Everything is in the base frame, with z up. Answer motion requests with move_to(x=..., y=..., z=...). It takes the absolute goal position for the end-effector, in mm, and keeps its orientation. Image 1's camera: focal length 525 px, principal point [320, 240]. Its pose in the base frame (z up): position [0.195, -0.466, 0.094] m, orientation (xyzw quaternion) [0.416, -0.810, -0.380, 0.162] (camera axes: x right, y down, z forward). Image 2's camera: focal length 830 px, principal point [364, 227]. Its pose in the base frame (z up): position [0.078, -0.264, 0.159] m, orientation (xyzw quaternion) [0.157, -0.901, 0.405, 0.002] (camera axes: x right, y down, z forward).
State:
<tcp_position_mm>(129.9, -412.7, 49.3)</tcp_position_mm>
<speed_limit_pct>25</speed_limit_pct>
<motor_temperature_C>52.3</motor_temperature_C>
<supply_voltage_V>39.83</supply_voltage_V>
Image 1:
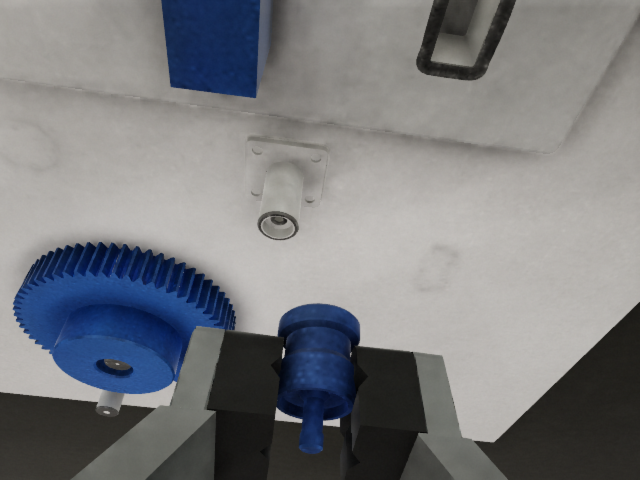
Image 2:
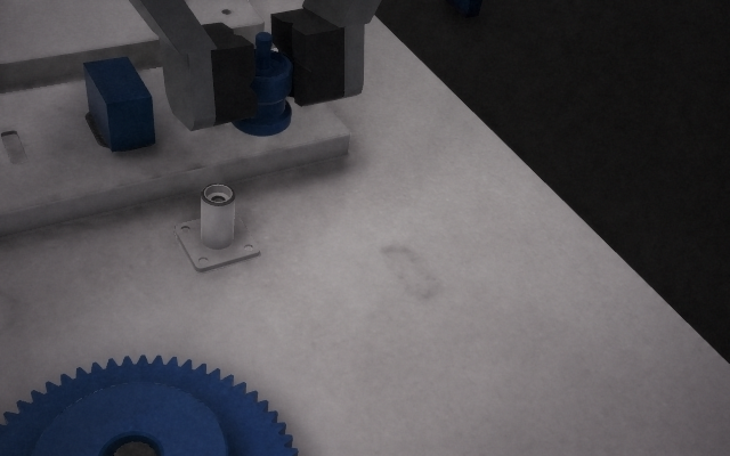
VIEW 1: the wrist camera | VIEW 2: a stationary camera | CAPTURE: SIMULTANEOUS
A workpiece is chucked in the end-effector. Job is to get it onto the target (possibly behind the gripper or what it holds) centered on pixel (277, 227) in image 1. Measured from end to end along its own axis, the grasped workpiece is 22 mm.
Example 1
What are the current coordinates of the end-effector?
(129.9, -412.7, 49.3)

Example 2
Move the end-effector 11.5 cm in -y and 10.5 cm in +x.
move_to(x=234.9, y=-527.7, z=49.3)

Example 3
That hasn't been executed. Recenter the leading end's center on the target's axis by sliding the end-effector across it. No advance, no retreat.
move_to(x=137.4, y=-406.4, z=49.3)
